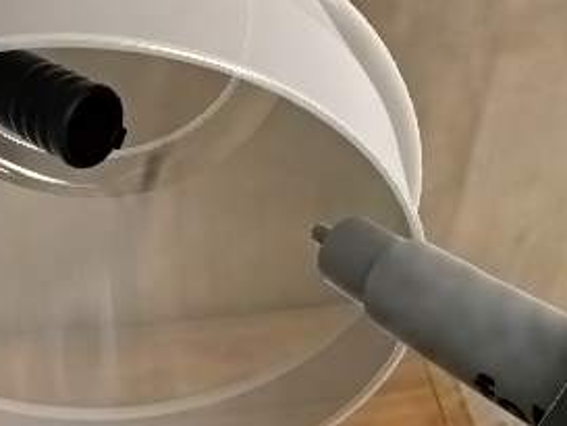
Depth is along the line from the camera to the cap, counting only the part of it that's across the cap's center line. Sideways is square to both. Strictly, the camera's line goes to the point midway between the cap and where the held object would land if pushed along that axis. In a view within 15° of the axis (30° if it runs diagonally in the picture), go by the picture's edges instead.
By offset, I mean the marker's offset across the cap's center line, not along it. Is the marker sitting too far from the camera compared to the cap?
Yes
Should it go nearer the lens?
Yes
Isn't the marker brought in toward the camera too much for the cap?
No
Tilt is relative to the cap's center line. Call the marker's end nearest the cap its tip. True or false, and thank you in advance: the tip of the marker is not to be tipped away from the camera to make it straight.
True
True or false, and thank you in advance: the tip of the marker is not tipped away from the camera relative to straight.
False
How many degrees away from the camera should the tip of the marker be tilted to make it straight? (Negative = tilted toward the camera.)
-22.1°
